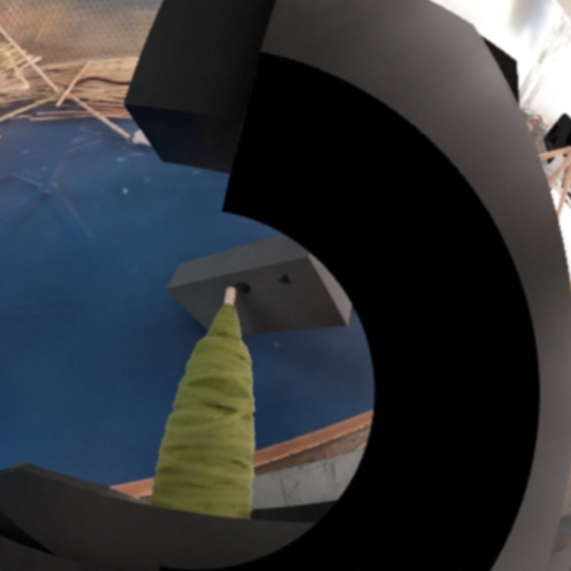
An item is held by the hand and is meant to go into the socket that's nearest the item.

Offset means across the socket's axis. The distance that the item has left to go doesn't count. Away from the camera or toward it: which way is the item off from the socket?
toward

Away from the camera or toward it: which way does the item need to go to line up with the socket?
away

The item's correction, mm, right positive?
4.7 mm

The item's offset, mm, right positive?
-4.7 mm

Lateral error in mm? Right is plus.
-4.7 mm

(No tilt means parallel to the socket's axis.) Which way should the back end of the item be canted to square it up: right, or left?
It should be canted left.
